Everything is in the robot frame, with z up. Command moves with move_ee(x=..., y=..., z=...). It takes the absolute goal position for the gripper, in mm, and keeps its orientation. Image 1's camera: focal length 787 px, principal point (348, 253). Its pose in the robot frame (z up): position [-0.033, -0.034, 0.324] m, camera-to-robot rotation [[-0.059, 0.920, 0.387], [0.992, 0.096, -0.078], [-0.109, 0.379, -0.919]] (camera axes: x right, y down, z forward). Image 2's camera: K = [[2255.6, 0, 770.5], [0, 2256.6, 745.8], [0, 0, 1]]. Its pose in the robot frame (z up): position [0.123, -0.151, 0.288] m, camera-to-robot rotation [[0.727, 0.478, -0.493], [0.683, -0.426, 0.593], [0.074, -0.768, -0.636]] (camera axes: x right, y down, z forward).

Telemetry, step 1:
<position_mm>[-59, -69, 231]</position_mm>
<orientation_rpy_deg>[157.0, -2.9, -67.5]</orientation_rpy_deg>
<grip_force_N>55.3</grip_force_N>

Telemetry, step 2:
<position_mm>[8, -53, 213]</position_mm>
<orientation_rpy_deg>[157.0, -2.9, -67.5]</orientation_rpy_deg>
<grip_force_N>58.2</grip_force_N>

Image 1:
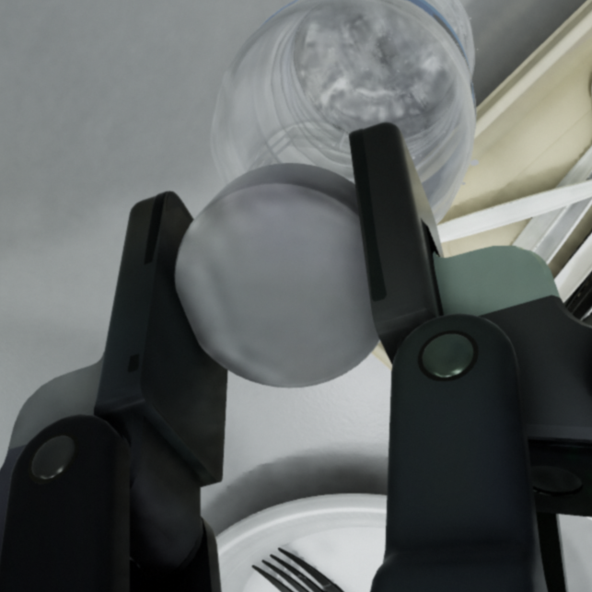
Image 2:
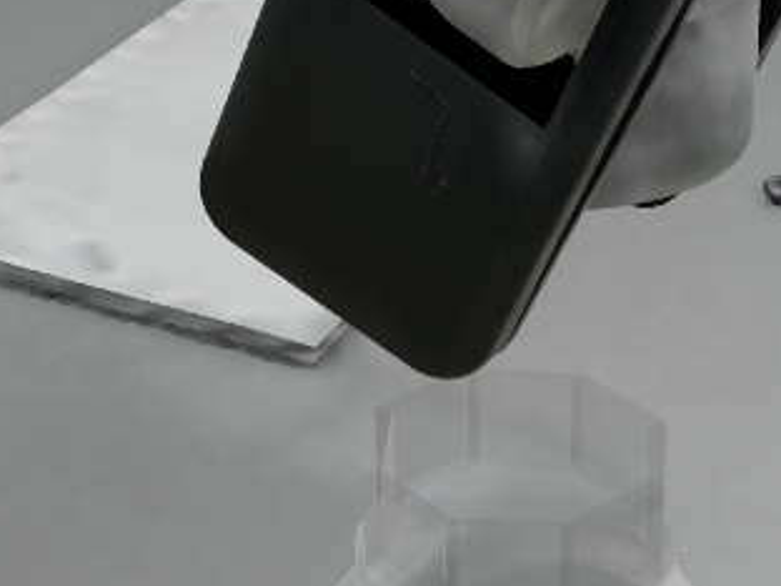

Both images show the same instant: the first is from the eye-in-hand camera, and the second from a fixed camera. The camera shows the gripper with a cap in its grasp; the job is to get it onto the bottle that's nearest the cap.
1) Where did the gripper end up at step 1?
[-59, -69, 231]
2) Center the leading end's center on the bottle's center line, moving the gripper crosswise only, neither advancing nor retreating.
move_ee(x=8, y=-55, z=213)
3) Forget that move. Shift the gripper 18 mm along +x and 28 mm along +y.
move_ee(x=26, y=-25, z=213)
